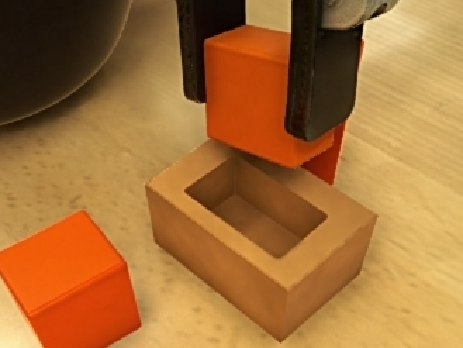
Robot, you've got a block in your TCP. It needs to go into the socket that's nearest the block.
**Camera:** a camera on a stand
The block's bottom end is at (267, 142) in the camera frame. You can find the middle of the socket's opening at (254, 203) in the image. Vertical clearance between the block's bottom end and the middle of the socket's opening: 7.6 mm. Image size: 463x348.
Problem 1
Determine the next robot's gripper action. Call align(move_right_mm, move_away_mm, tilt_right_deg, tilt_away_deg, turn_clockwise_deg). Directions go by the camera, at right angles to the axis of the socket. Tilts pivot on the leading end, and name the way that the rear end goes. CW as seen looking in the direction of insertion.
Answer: align(-3.0, -18.3, 3, -15, 0)
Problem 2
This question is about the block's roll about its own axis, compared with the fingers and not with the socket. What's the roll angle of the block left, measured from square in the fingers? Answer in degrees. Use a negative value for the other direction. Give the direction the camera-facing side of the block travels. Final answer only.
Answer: 1
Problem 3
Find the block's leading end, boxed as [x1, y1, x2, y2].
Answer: [205, 118, 335, 171]
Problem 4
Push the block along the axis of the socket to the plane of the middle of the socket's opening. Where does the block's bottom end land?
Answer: (266, 162)
